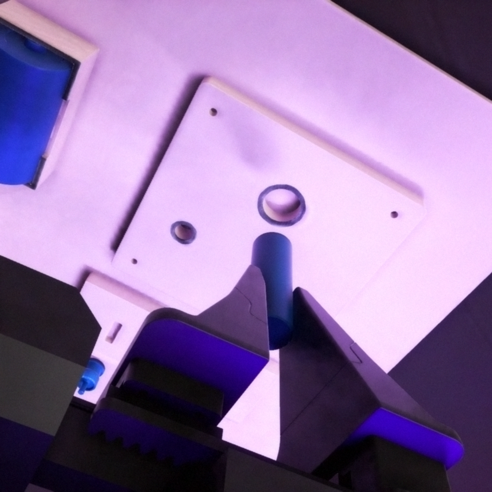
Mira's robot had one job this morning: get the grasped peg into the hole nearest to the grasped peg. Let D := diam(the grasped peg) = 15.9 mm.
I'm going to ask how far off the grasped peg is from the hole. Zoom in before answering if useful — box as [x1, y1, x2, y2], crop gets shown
[140, 120, 360, 340]
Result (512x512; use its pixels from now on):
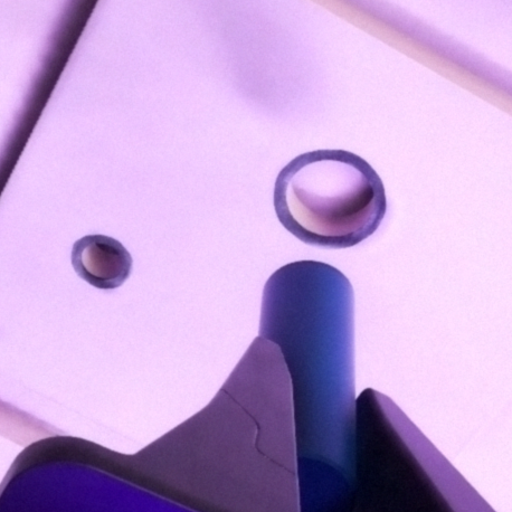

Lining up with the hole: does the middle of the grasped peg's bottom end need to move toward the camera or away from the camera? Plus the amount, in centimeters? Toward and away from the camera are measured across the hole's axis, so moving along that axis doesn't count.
Away, 0.04 cm

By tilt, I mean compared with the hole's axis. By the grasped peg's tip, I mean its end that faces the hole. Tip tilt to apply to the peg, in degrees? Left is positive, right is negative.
-4.6°

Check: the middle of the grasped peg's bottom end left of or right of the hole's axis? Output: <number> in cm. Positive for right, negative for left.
-0.06

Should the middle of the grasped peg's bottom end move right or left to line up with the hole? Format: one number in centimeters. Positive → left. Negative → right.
-0.06

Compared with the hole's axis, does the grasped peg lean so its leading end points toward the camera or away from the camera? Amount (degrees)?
Toward, 0.3 degrees

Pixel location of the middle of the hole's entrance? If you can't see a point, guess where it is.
(330, 199)

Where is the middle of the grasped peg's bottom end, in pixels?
(308, 297)

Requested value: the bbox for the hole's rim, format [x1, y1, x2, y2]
[285, 160, 374, 238]

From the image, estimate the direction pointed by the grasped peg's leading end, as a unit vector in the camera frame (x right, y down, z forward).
[0.06, -0.56, 0.83]

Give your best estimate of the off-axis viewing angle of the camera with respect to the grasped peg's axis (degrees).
34.4 degrees

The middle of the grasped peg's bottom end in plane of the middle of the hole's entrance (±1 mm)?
No

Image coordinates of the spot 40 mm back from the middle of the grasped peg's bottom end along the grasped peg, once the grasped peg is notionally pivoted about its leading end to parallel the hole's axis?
(280, 447)

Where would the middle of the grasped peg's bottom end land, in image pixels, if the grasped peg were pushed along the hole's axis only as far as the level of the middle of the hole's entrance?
(327, 197)
